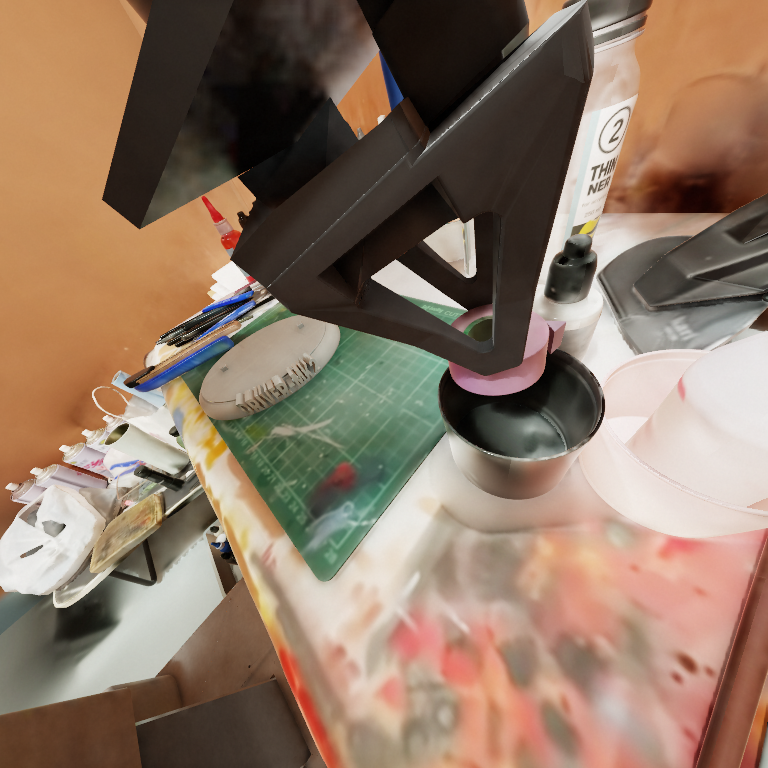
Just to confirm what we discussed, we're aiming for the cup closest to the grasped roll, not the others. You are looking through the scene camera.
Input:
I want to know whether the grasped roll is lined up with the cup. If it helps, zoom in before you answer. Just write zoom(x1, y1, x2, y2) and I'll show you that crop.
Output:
zoom(370, 250, 680, 560)
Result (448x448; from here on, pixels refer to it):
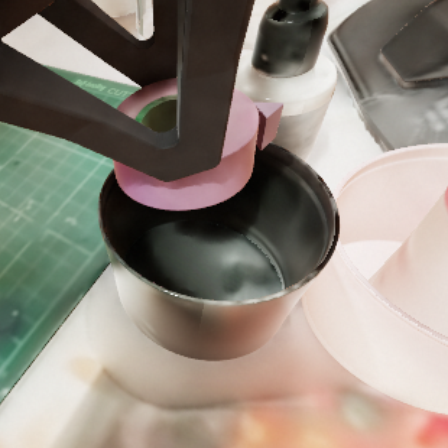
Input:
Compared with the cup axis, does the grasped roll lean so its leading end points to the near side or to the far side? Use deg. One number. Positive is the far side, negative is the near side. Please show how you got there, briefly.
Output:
Leading end at (178, 161)
10 mm back along its center line: (178, 139)
If it were straight, that would be at (179, 139)
The difference has a component of 0.3 px to the far side
At about 2.24 px/mm, that's 0.3 / 2.24 = 0.1 mm
Its upper end leans asin(0.1 / 10) = 1° that way, so its leading end points to the near side
Final answer: -1
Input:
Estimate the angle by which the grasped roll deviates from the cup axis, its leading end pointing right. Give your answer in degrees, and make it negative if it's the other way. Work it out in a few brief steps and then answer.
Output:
Leading end at (178, 161)
10 mm back along its center line: (178, 139)
If it were straight, that would be at (179, 139)
The difference has a component of 1.1 px left
At about 3.44 px/mm, that's 1.1 / 3.44 = 0.3 mm
Its upper end leans asin(0.3 / 10) = 2° that way, so its leading end points right
Final answer: 2
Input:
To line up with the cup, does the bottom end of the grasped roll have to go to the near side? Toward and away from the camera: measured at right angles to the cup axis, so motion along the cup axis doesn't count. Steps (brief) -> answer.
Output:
Leading end at (178, 161), cup at (205, 202)
Gap along the axis ≈ 1.4 mm
Pushed straight in, it lands at (178, 164)
Its miss has a component of 36.7 px to the far side
Scale that way ≈ 2.39 px/mm
Offset = 36.7 / 2.39 = 15.4 mm
Final answer: yes
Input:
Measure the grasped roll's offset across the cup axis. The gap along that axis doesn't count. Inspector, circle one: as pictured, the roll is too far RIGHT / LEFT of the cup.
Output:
Left
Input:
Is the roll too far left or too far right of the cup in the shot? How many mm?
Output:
Left, 8.7 mm
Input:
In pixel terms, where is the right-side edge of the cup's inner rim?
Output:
(334, 212)
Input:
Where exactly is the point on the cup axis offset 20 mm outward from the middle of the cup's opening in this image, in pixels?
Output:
(211, 157)
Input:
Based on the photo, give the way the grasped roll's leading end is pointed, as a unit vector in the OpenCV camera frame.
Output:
[0.30, 0.64, 0.71]
